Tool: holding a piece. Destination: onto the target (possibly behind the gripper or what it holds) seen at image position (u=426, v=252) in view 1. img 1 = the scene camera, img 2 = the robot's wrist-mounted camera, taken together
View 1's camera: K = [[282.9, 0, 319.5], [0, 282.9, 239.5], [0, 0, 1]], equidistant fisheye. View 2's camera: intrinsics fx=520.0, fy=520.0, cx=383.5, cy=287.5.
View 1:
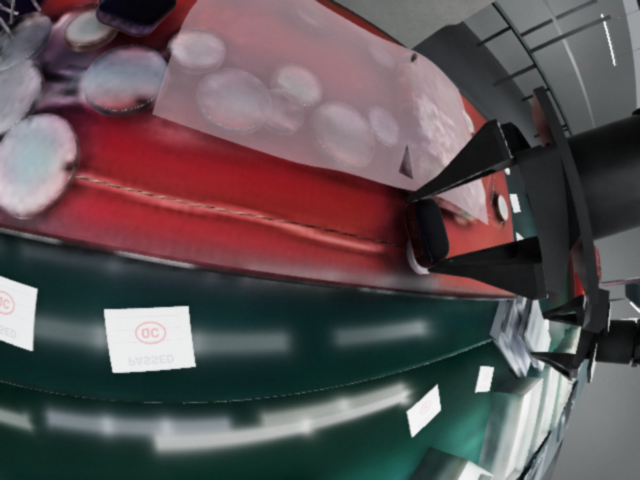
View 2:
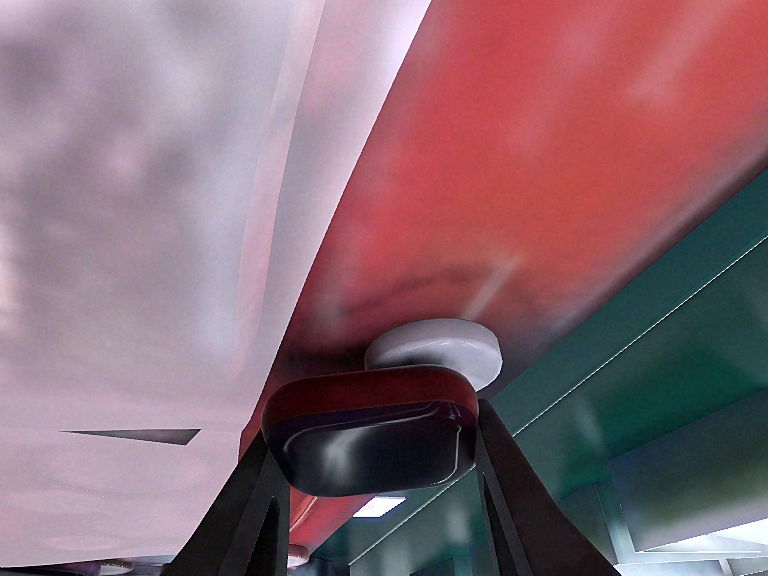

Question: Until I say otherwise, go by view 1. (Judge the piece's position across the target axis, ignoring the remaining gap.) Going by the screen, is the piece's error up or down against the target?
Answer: The error is up on the screen.
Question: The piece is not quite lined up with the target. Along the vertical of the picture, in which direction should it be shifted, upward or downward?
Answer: Downward
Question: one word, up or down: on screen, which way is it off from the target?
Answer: up
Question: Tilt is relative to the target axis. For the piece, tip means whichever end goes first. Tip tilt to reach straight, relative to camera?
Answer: 7° away from the camera.
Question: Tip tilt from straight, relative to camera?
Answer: 7° toward the camera.
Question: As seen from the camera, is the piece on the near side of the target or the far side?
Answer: near
